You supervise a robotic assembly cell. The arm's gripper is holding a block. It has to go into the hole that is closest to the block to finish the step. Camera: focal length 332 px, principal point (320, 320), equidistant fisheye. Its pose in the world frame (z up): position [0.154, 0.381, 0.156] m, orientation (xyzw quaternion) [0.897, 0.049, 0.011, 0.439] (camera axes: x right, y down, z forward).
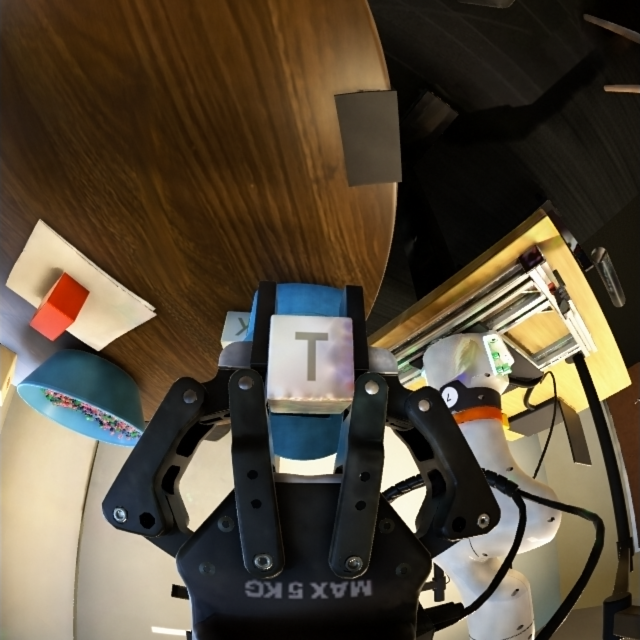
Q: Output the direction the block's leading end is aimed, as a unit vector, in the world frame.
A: [0.00, -0.97, -0.24]
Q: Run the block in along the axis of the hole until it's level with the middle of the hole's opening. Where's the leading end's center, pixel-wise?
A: (304, 380)
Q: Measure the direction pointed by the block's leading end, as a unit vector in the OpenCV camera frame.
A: [-0.08, 0.41, 0.91]
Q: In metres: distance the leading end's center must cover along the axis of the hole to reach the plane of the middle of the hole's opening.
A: Can't tell exactly when looking along the axis: about 0.010 to 0.028 m. A side view would help.
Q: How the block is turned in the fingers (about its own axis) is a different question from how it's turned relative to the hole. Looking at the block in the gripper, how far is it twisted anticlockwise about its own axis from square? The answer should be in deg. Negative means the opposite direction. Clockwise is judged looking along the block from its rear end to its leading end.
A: 1
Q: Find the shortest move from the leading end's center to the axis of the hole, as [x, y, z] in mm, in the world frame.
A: [-0.4, -0.9, 2.0]
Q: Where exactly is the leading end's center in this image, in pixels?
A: (306, 377)
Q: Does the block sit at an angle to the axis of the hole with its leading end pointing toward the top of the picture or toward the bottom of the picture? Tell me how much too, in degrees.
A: 10° down
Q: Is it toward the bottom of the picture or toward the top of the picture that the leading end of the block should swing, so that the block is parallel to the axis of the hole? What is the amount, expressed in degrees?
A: 10° up
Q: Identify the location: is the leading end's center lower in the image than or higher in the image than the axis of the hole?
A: Higher
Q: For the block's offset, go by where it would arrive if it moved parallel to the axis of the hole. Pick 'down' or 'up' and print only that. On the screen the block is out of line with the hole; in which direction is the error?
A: up
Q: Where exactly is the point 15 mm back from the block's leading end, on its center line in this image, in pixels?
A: (308, 368)
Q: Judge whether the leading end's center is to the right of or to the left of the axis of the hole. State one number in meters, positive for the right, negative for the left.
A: 0.001
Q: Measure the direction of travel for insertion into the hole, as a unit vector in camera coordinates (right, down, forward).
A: [-0.08, 0.24, 0.97]
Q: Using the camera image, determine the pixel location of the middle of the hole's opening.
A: (303, 385)
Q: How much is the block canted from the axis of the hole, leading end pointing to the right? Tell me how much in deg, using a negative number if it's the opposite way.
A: 0
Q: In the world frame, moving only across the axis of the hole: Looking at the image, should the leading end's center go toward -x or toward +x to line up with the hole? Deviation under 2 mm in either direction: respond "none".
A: none
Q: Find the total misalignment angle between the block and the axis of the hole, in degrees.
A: 10
